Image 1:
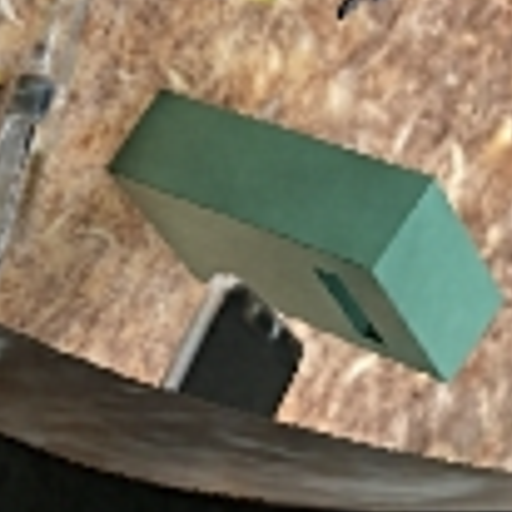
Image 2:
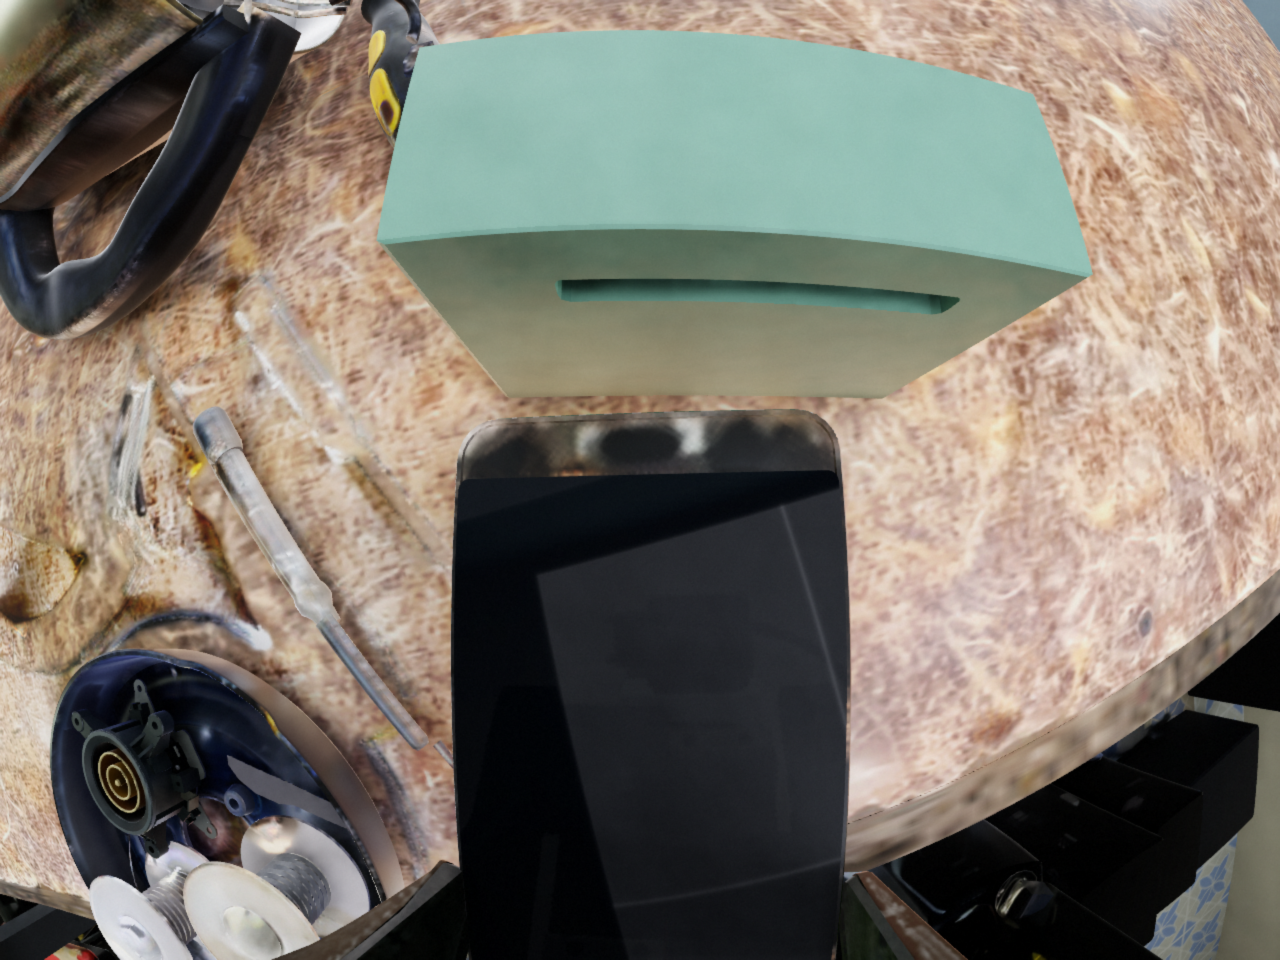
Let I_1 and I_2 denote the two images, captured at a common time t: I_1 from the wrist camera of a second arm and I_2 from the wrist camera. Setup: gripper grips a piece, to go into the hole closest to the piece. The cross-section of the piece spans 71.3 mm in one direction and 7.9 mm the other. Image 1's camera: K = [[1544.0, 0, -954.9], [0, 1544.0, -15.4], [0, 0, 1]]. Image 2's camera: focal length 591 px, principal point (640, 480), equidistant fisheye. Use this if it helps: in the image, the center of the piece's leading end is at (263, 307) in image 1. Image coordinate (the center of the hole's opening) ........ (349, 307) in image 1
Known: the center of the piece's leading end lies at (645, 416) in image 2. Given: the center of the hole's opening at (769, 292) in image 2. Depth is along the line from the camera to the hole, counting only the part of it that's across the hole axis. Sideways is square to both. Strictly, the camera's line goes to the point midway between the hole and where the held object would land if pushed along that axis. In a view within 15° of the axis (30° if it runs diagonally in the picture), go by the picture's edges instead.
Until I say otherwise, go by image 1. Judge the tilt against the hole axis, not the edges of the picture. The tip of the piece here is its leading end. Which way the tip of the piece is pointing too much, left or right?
It points too much to the left.
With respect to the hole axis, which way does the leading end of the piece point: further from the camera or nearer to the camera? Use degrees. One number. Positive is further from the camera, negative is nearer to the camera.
3
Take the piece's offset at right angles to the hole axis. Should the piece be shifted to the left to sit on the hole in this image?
No
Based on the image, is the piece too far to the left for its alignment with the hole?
Yes
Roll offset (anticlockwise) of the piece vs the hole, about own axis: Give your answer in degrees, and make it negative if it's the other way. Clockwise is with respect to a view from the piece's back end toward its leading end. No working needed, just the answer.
6
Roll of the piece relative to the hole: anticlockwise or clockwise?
anticlockwise
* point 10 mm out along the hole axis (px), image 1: (335, 328)
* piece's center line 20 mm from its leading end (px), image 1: (241, 351)
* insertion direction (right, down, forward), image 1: [0.57, -0.82, 0.01]
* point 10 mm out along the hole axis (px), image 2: (773, 347)
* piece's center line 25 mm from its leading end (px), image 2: (646, 551)
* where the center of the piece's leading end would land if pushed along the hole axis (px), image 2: (644, 323)
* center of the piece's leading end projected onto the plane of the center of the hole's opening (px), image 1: (290, 268)
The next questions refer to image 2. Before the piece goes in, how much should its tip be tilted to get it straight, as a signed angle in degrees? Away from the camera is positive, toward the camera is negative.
-7°
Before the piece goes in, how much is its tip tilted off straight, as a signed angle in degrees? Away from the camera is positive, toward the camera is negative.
+7°
